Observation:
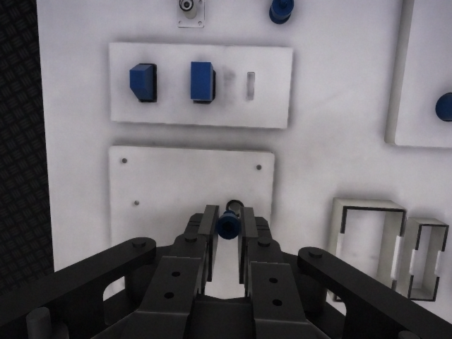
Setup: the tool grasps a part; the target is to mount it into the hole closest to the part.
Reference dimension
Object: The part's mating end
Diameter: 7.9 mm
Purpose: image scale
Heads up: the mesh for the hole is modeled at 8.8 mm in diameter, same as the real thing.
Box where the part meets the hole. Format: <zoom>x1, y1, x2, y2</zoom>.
<zoom>180, 150, 280, 250</zoom>
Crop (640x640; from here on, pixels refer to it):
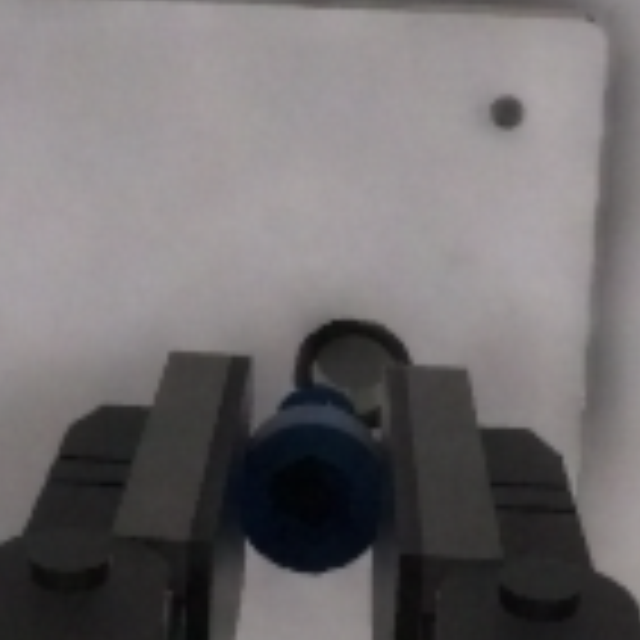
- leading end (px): (316, 424)
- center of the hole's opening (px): (353, 376)
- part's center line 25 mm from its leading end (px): (311, 490)
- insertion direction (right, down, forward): [0.05, -0.17, 0.98]
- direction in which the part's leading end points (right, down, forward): [0.03, -0.06, 1.00]
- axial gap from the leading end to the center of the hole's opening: 20.7 mm
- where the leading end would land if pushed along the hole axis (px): (323, 360)
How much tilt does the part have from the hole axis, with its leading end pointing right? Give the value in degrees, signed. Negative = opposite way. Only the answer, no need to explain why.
-1
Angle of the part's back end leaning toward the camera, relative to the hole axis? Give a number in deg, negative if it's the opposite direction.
+7
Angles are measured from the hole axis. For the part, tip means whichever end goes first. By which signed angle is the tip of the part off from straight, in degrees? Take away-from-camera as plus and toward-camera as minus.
+7°
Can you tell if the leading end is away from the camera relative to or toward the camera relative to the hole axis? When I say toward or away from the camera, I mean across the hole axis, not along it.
toward
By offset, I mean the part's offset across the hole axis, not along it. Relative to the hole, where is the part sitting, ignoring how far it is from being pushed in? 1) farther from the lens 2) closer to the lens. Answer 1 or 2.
2
